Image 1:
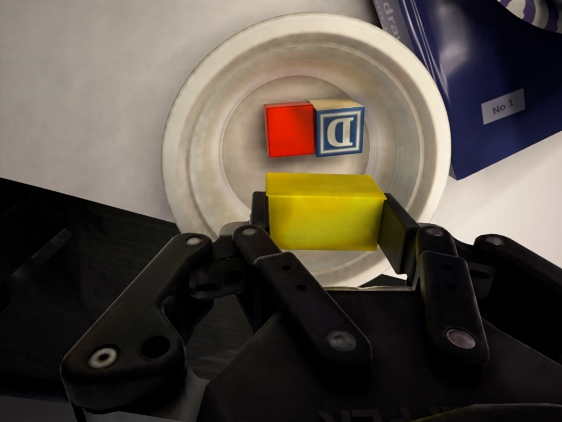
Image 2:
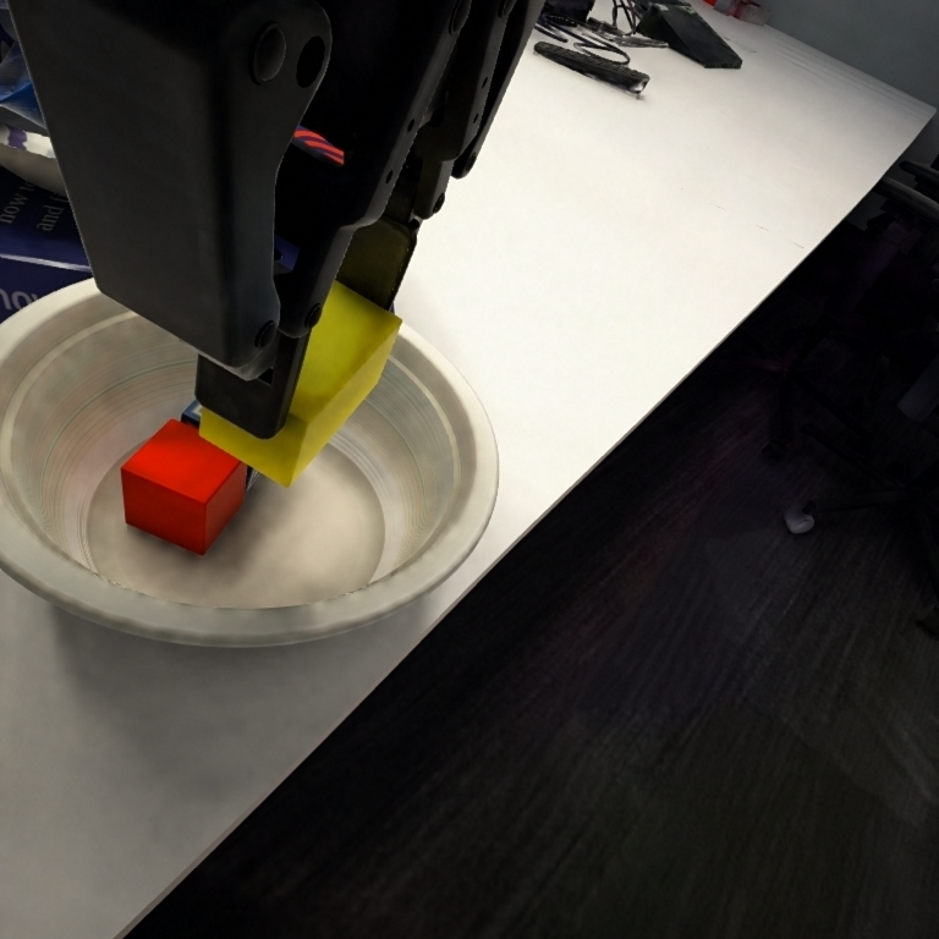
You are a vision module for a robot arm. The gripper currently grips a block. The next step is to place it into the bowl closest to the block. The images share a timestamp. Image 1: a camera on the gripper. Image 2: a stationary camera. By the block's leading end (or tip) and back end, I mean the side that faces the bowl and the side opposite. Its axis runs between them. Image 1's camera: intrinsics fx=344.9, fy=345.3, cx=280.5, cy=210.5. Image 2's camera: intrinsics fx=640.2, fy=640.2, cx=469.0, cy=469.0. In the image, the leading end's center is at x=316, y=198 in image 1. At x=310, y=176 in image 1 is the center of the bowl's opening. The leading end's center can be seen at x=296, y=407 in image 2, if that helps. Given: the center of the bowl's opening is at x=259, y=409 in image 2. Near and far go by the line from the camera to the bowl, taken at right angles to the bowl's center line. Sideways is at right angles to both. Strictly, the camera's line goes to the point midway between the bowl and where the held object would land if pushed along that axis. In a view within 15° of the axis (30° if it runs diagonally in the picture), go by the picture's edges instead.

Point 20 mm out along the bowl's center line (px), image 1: x=317, y=187
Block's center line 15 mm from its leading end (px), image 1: x=319, y=211
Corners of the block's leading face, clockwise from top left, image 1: x=265, y=171, x=370, y=174, x=362, y=222, x=264, y=220
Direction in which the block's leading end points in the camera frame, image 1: [-0.03, -0.46, 0.89]
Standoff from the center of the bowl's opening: 5 mm
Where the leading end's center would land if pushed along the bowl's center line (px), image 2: x=294, y=419
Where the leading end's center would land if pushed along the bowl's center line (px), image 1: x=314, y=195

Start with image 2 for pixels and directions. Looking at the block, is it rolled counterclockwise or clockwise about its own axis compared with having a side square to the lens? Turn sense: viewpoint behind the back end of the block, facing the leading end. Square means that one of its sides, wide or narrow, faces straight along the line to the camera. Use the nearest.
Clockwise

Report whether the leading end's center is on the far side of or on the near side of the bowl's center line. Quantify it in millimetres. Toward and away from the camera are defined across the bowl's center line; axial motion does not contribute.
2 mm to the near side

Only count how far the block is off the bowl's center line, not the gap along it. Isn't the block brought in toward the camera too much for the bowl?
Yes

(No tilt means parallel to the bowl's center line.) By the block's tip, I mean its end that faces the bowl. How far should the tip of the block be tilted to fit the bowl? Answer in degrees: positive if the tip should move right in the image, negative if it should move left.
+4°

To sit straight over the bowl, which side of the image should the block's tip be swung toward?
Right

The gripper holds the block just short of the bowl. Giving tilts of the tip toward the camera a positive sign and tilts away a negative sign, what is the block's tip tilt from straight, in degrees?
-6°

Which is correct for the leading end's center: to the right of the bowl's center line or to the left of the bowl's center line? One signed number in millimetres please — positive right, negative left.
11
